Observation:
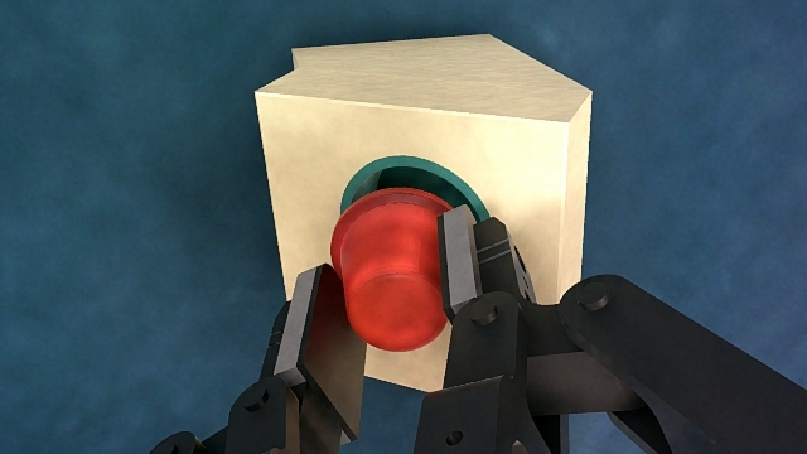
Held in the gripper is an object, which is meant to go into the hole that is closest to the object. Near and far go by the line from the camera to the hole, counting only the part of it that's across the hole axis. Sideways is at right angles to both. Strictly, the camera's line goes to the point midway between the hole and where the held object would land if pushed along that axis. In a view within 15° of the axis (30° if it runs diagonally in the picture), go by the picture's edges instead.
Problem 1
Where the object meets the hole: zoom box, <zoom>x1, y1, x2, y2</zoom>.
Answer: <zoom>230, 110, 530, 410</zoom>
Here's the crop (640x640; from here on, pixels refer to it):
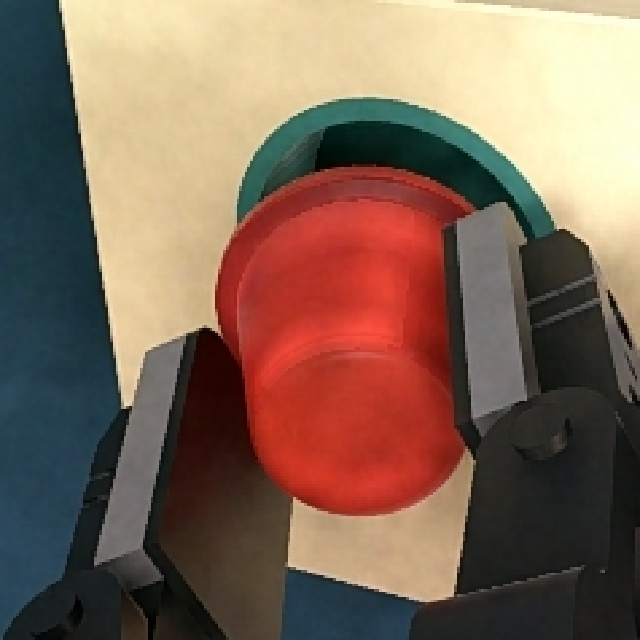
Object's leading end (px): (365, 297)
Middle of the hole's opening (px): (396, 269)
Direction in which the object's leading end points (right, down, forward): [0.02, -0.50, 0.87]
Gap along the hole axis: 8.2 mm
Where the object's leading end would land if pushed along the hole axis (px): (395, 264)
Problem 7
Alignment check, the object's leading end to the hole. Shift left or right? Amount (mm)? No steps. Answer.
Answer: Right, 0.5 mm
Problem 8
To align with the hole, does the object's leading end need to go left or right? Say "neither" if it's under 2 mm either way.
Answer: neither
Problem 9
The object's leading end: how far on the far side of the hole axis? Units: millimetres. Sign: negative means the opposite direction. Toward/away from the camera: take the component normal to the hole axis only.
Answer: -0.4
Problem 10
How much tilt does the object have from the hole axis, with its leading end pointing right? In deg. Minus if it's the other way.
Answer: -19
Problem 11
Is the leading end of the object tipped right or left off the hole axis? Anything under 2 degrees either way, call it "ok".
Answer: Left
